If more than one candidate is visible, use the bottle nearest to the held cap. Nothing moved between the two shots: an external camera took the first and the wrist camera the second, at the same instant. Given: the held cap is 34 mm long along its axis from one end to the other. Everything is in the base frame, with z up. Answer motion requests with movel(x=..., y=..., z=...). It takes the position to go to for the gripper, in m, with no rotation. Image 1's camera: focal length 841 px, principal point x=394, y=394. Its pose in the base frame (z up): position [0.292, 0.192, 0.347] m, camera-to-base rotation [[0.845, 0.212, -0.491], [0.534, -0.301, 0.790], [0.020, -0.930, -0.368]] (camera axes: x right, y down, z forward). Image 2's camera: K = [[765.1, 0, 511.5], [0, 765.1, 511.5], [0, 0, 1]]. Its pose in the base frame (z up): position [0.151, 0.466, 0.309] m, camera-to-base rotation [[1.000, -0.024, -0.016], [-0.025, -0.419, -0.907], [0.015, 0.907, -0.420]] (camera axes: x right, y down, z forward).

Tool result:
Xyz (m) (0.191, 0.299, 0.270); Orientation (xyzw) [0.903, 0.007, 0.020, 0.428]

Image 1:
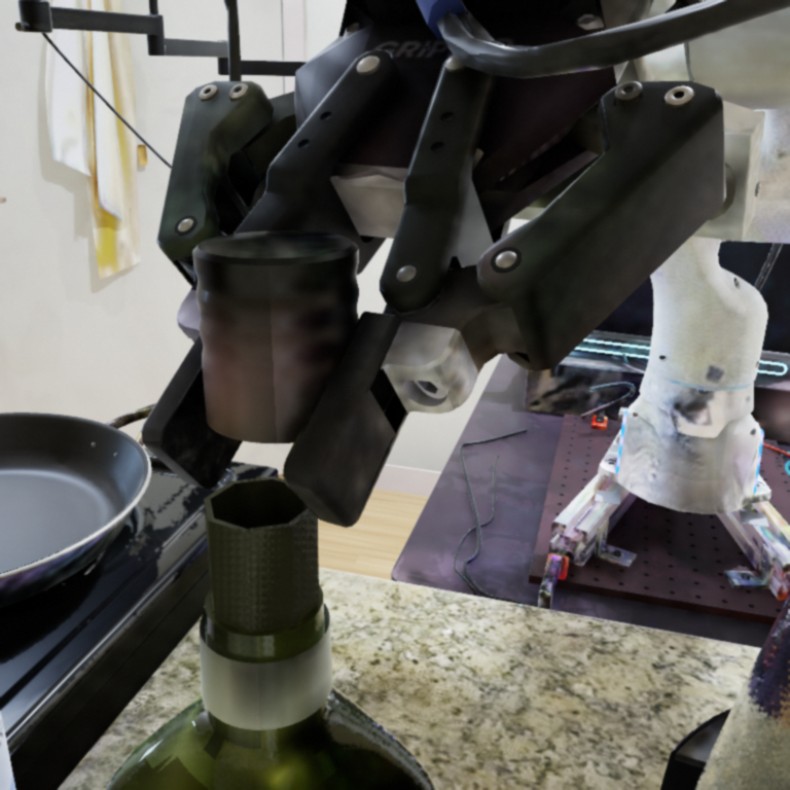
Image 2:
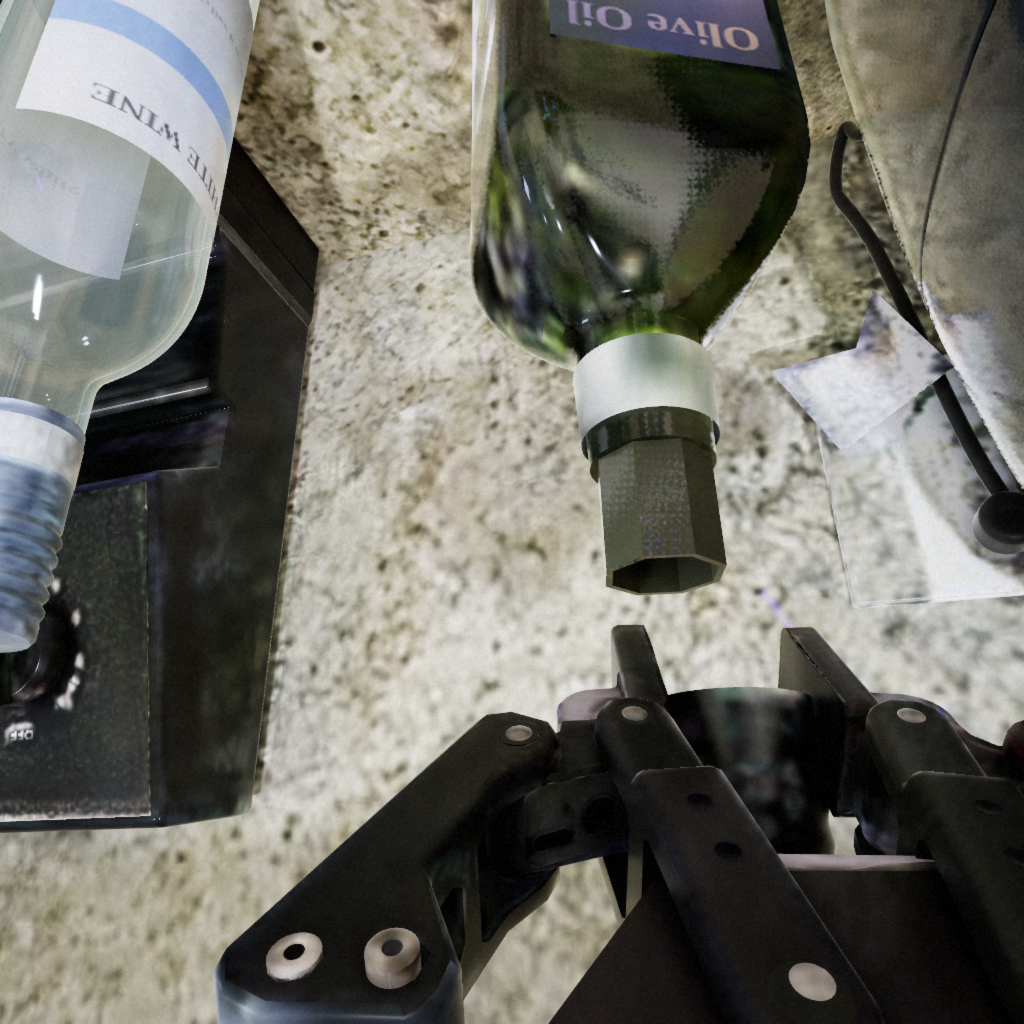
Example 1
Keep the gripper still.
movel(x=0.191, y=0.299, z=0.270)
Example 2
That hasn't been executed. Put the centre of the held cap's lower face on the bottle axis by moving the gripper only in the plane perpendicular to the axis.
movel(x=0.180, y=0.303, z=0.270)
